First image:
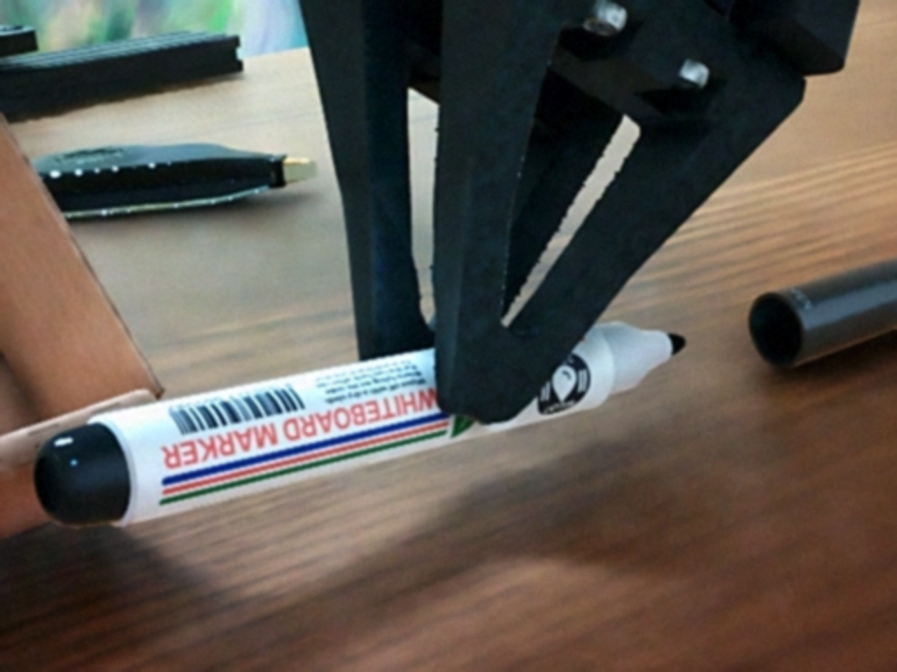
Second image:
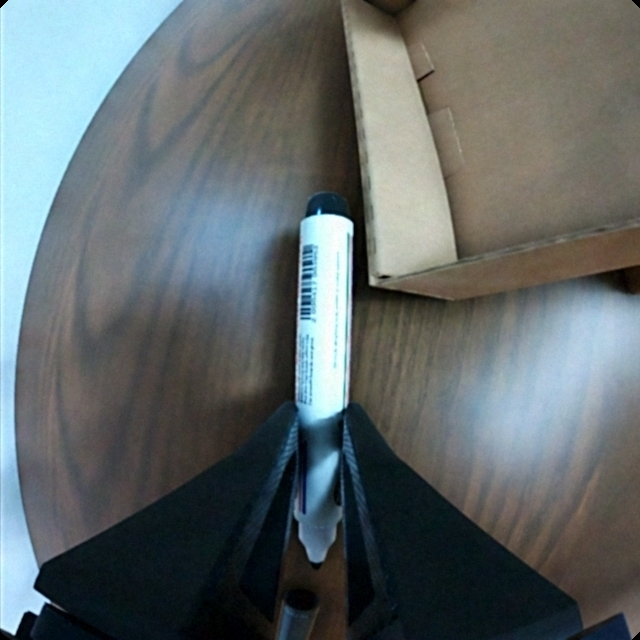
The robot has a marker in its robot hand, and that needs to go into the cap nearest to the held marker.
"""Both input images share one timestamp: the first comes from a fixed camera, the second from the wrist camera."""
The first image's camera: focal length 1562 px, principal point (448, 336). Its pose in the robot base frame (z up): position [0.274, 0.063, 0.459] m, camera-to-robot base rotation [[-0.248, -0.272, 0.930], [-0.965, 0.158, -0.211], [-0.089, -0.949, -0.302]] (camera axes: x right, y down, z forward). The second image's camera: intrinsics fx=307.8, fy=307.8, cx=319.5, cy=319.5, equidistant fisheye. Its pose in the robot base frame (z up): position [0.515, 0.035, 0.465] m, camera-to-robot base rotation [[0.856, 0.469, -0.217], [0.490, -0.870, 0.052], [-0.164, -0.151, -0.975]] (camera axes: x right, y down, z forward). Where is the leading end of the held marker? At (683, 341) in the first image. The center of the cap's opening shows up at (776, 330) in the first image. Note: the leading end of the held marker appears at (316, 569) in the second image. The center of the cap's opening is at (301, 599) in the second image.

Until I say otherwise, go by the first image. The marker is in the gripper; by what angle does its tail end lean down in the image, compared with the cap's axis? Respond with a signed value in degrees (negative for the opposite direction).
-3
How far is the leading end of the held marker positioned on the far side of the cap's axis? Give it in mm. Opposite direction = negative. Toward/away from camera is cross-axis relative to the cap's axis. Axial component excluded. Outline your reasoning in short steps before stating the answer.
The first image: leading end at (683, 341), cap at (776, 330)
The second image: leading end at (316, 569), cap at (301, 599)
Let g be the gap along the axis, d the offset away from the first image's camera, and s the offset downward in the first image
s ≈ -3.5 mm
In the first image it looks 17.0 mm out along the axis: 0.74 g + 0.67 d + 0.01 s = 17.0
In the second image it looks 2.4 mm across the axis (right is positive): 0.94 d - 0.35 s = 2.4
Solving: g = 21.9 mm, d = 1.3 mm
So: 1.3
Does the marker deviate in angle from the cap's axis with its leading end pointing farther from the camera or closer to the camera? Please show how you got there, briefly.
If it were straight, the marker would be seen about 51° from end-on
It's seen about 42° from end-on
Its tail end leans 51 - 42 = 9° closer to the camera, so its leading end points farther from the camera
So: farther
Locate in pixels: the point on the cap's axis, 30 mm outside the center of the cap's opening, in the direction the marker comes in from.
(659, 368)
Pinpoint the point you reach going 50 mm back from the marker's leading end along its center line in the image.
(488, 385)
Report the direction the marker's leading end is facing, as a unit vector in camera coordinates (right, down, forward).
[0.75, -0.15, 0.64]
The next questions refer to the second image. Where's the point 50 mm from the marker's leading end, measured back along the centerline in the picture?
(320, 456)
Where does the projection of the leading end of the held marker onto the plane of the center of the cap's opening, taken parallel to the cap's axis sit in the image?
(306, 604)
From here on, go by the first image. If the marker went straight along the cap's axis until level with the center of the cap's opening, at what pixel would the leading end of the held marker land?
(766, 314)
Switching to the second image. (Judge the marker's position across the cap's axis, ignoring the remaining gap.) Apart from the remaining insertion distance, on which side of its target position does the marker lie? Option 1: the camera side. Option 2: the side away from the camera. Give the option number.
1
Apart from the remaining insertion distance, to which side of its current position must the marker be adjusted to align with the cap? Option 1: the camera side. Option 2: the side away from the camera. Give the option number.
2
